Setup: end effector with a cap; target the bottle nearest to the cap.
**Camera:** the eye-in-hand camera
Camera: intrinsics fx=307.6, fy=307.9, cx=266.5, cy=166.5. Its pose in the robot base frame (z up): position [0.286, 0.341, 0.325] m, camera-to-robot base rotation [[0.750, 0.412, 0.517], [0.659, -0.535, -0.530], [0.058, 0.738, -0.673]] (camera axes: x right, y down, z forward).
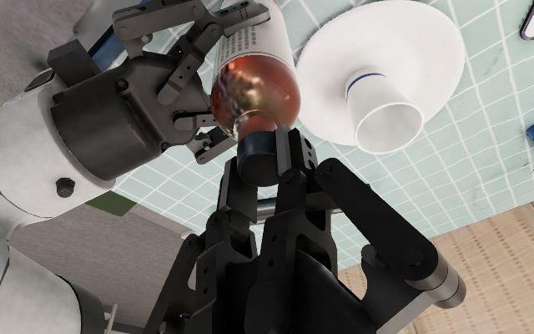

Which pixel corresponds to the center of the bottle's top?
[258, 146]

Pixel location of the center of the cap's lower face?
[263, 150]

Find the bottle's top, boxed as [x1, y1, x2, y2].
[237, 130, 279, 160]

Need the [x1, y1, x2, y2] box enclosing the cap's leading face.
[236, 130, 289, 167]

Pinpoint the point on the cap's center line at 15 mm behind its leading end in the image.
[264, 169]

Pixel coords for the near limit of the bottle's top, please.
[257, 130]

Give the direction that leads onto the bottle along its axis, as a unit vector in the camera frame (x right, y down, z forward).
[-0.06, -0.74, 0.67]

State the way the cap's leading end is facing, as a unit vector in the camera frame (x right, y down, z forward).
[-0.07, -0.74, 0.67]

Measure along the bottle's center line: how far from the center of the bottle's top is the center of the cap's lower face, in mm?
6.5 mm

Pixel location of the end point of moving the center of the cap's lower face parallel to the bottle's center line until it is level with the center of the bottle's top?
[262, 142]

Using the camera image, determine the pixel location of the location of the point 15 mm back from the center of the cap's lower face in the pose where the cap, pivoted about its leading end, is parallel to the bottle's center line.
[264, 169]

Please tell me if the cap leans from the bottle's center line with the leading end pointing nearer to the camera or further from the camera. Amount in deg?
0°

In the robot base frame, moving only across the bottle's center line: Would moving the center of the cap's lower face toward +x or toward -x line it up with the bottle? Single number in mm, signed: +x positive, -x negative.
0.2

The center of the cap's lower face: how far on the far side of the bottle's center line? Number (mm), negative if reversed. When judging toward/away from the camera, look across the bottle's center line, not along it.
-3.0

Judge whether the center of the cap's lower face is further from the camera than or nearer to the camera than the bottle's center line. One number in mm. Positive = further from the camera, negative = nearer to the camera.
-3.0

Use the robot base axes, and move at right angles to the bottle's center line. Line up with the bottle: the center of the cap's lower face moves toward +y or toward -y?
-y

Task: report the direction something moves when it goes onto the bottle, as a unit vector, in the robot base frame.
[0.00, 0.00, -1.00]

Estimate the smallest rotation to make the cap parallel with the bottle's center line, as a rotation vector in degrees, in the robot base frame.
[0, 0, 0]
